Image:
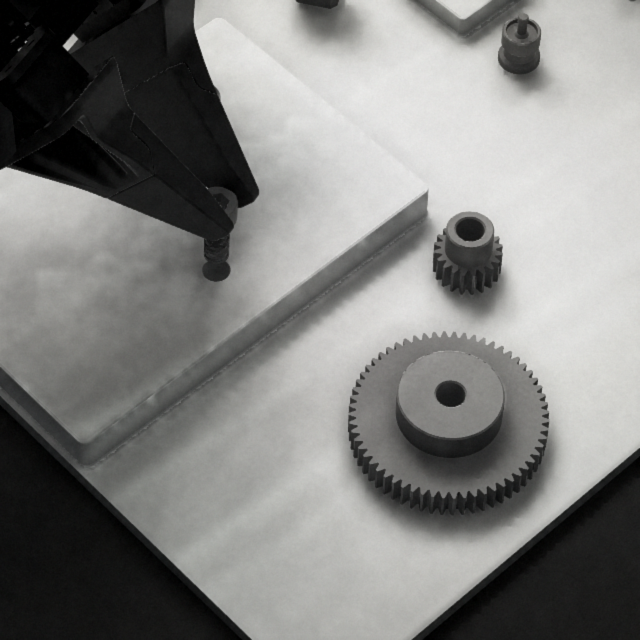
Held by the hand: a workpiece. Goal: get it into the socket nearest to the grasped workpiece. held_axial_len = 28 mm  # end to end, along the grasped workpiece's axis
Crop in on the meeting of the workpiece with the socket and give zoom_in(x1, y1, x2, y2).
zoom_in(170, 210, 270, 310)
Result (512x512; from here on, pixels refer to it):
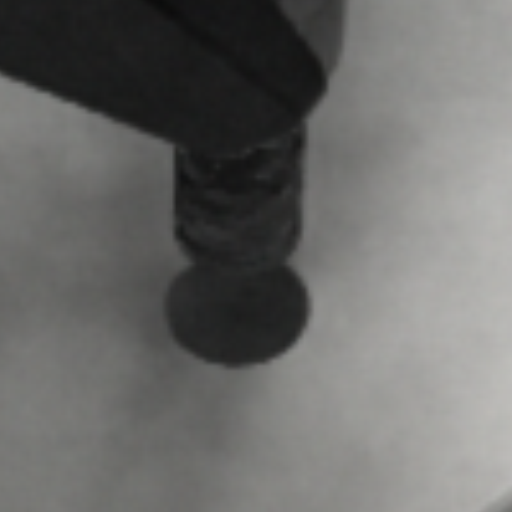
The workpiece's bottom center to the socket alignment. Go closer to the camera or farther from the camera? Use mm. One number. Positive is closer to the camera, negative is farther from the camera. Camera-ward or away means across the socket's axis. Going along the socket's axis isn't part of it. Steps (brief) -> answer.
Bottom at (238, 228), socket at (237, 307)
Gap along the axis ≈ 3.3 mm
Pushed straight in, it lands at (239, 260)
Its miss has a component of 46.6 px farther from the camera
Scale that way ≈ 12.62 px/mm
Offset = 46.6 / 12.62 = 3.7 mm
So: 3.7
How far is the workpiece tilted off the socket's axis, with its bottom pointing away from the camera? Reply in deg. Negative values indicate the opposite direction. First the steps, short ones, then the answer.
Bottom at (238, 228)
10 mm back along its center line: (239, 135)
If it were straight, that would be at (234, 131)
The difference has a component of 4.2 px closer to the camera
At about 12.66 px/mm, that's 4.2 / 12.66 = 0.3 mm
Its tail end leans asin(0.3 / 10) = 2° that way, so its bottom points farther from the camera
So: 2
